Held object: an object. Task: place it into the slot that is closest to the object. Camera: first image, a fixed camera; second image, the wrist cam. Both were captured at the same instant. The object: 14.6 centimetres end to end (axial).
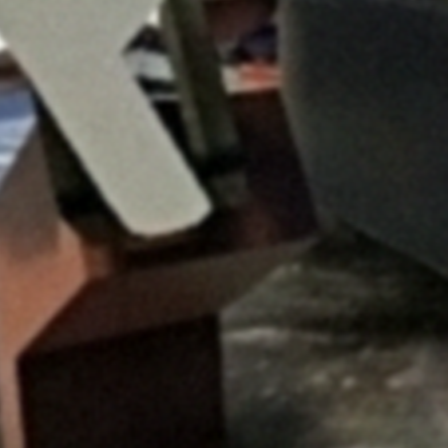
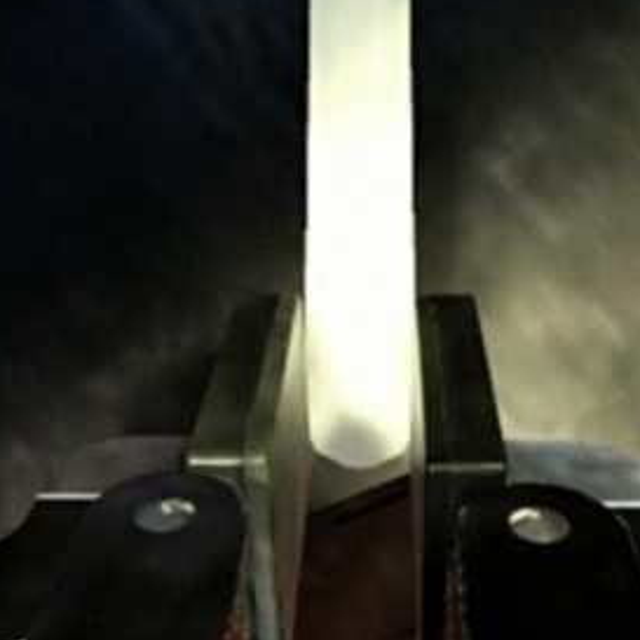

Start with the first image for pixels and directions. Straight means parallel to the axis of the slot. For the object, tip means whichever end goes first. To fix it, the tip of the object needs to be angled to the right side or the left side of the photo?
It needs to be angled to the left side.
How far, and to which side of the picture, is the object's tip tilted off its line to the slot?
23° to the right
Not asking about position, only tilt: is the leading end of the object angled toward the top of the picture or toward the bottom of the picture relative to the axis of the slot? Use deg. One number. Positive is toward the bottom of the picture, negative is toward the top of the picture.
-6
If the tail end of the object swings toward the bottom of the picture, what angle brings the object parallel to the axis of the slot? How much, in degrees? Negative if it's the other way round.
-6
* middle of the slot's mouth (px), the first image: (164, 238)
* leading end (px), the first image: (172, 226)
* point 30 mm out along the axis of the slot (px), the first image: (228, 175)
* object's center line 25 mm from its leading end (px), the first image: (149, 181)
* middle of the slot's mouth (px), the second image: (379, 504)
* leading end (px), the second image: (361, 464)
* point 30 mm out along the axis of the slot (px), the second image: (266, 289)
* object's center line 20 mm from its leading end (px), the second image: (357, 308)
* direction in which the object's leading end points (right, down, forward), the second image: [0.04, 0.94, 0.33]
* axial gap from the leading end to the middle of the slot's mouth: 5.8 mm
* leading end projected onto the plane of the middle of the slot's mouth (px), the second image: (382, 504)
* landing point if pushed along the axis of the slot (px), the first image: (161, 237)
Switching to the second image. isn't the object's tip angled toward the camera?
no
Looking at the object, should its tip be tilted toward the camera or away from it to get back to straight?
toward
